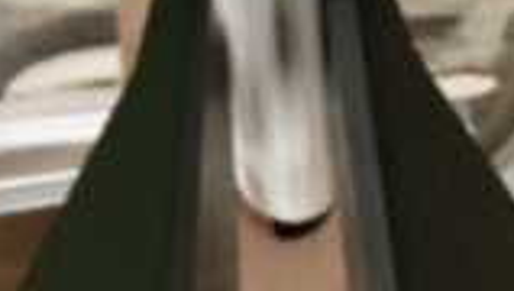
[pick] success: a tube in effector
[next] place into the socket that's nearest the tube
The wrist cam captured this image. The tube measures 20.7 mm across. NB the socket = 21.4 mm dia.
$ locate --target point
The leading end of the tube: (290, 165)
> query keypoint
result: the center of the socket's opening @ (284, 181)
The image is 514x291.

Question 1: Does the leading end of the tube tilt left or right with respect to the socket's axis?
Left
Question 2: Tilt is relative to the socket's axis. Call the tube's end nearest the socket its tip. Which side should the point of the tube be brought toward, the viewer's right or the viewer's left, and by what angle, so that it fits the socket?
The viewer's right, 16°
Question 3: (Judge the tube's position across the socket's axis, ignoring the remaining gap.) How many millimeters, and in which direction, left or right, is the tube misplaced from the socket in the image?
2.8 mm, right
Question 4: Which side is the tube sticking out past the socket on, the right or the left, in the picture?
right
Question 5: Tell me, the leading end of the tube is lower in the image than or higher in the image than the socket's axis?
Higher
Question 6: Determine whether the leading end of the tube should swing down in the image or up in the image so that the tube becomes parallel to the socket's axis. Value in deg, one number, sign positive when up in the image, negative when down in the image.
2
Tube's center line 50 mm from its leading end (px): (282, 77)
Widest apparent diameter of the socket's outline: 115 px
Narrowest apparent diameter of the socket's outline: 108 px
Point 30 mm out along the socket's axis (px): (231, 145)
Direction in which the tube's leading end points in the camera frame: [0.15, 0.48, 0.87]
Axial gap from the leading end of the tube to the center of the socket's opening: 5.2 mm
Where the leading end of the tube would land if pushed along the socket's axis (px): (298, 171)
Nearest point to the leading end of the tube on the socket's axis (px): (276, 176)
